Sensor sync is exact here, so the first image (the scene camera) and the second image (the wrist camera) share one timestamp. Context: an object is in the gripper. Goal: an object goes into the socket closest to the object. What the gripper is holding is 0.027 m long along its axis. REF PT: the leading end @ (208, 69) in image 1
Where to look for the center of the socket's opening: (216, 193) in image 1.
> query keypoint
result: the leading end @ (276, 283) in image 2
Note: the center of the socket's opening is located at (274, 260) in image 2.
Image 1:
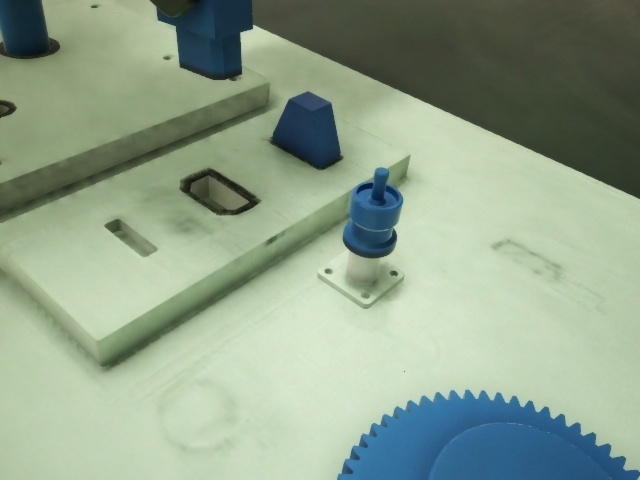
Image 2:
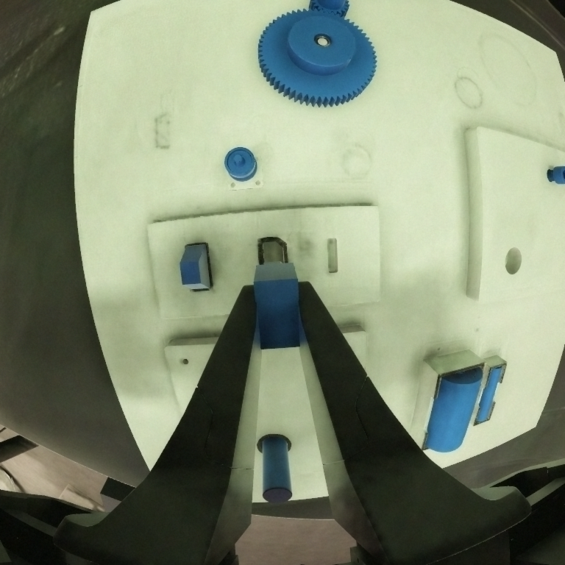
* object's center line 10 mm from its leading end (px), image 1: (205, 28)
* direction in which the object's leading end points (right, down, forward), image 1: [-0.03, 0.83, 0.56]
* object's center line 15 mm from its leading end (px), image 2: (277, 299)
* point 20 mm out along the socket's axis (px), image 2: (275, 268)
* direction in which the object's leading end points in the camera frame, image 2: [-0.04, -0.33, 0.94]
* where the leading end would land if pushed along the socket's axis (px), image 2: (274, 266)
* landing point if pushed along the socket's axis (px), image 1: (210, 188)

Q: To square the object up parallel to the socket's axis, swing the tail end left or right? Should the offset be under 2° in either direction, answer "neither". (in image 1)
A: right

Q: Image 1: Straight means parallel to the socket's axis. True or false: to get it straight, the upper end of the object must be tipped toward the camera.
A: True

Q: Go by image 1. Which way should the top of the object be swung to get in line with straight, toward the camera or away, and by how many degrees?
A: Toward the camera, 5.5°

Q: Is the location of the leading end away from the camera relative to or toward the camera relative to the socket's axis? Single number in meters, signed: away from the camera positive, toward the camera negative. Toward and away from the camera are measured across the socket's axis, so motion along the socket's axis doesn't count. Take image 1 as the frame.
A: 0.0024

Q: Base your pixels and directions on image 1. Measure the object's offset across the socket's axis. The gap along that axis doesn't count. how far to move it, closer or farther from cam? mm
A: closer, 2.4 mm
